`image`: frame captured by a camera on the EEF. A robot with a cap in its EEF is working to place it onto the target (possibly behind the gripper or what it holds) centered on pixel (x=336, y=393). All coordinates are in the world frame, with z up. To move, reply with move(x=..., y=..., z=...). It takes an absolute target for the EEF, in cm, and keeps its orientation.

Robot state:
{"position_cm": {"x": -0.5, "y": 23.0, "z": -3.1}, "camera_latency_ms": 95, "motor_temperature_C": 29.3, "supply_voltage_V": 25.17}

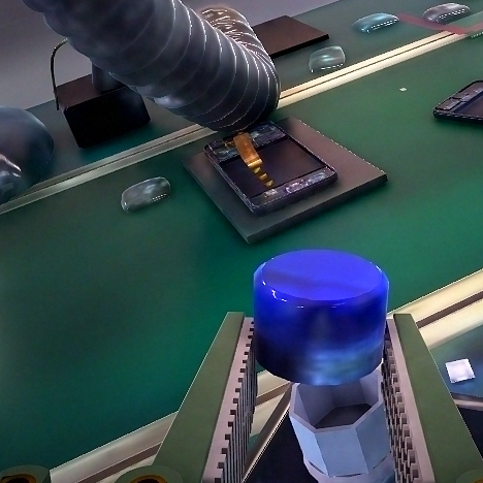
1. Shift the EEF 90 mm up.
move(x=-0.5, y=23.0, z=5.9)

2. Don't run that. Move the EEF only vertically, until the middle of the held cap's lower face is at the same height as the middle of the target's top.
move(x=-0.5, y=23.0, z=-5.2)

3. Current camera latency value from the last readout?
95 ms
